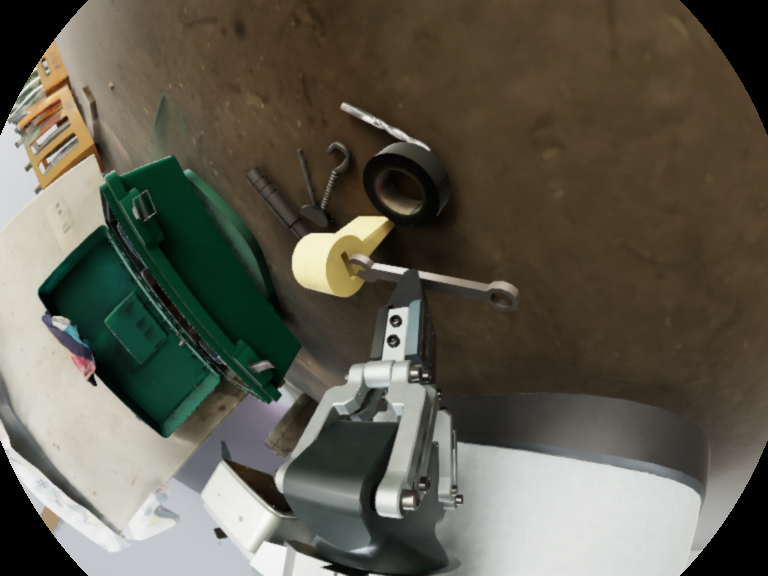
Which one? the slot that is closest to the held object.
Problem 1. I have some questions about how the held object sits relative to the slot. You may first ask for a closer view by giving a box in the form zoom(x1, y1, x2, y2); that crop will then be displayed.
zoom(300, 190, 460, 350)
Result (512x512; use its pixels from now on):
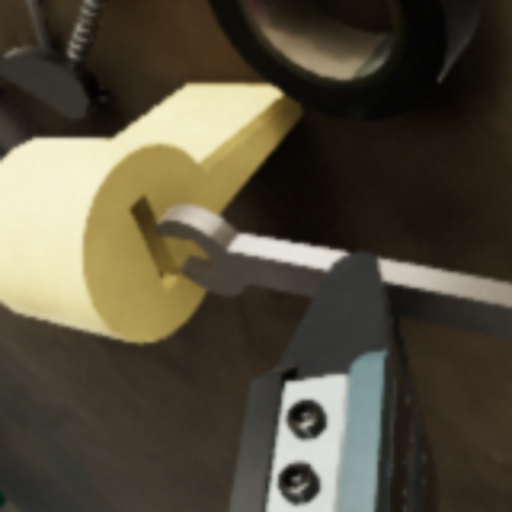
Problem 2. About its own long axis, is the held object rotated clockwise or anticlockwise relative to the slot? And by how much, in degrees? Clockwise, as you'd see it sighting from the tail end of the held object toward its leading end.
8 deg anticlockwise
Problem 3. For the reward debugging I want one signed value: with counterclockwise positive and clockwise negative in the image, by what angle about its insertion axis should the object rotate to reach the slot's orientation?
-8°
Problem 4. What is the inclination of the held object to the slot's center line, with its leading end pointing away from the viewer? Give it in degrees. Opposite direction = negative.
3
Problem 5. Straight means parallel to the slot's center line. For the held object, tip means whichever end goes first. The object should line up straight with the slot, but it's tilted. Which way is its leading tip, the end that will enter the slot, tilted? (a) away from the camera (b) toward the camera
a
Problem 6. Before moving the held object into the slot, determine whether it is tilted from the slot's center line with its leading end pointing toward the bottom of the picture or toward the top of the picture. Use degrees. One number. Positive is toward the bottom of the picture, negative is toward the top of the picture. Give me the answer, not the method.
-2
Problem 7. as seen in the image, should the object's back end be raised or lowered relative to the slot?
it should be raised.
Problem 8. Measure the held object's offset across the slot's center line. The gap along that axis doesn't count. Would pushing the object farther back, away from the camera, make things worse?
No
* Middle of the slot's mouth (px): (156, 243)
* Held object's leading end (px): (172, 244)
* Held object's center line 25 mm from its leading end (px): (264, 262)
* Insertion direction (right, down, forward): [-0.80, -0.16, 0.58]
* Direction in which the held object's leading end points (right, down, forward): [-0.77, -0.18, 0.61]
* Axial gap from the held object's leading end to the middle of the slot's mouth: 6.6 mm
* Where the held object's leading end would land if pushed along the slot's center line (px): (149, 241)
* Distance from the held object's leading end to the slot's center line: 2.1 mm
